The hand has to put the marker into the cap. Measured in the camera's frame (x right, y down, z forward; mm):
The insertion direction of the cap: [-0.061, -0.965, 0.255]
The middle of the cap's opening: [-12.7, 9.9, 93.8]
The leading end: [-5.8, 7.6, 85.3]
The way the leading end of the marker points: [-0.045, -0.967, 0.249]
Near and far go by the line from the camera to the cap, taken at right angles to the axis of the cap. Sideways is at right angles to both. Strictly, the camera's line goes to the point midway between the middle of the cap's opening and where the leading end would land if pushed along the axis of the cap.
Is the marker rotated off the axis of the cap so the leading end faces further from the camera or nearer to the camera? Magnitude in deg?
0°

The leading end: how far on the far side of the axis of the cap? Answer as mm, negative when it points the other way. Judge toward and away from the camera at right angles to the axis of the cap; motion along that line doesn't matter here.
-9.5

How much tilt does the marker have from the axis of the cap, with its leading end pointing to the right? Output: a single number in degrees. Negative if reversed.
1

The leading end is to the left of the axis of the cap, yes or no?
No
